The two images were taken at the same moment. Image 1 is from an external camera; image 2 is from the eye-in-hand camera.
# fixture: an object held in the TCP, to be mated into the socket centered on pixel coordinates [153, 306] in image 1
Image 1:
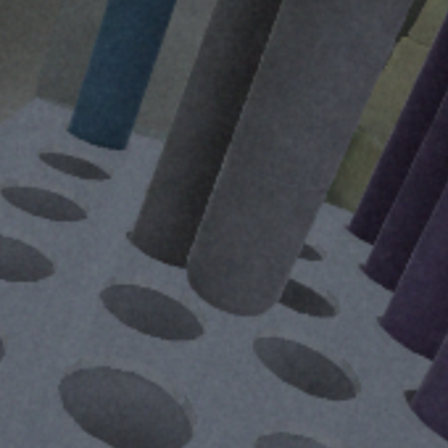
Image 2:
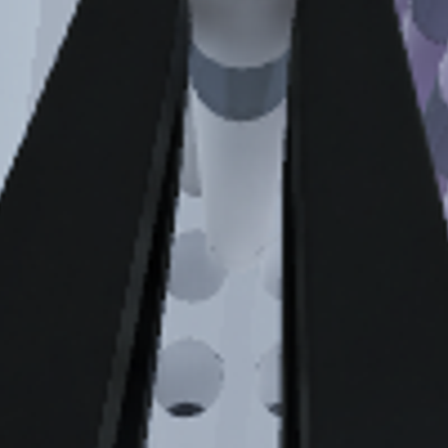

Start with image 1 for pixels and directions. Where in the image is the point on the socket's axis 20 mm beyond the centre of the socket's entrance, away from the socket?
(236, 86)
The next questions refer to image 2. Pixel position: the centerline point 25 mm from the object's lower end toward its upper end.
(238, 209)
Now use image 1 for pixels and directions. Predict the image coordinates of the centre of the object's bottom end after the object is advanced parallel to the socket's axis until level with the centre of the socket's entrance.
(218, 313)
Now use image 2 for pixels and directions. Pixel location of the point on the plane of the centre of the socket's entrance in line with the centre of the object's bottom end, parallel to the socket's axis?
(237, 244)
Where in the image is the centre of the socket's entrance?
(193, 264)
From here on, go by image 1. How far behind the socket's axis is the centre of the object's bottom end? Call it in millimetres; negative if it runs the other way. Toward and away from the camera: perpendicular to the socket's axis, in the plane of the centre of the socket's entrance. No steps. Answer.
3.3
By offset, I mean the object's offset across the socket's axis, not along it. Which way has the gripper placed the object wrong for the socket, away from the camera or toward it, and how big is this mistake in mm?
Away from the camera, 3.3 mm.
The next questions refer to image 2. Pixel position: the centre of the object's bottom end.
(237, 239)
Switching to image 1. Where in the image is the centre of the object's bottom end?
(228, 290)
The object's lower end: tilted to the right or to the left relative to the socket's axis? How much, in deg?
0°
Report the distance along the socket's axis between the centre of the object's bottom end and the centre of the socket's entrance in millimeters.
2.4 mm
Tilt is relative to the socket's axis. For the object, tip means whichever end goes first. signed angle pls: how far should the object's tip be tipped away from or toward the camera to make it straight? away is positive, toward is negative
-8°
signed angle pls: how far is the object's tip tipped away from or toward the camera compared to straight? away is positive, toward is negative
+8°
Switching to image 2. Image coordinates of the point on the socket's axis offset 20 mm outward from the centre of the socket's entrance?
(195, 221)
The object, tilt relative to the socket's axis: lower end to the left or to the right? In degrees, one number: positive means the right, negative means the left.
1
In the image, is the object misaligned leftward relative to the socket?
No
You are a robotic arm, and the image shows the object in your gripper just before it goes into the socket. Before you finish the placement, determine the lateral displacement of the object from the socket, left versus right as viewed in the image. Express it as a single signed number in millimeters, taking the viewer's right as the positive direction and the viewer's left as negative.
+5.7 mm
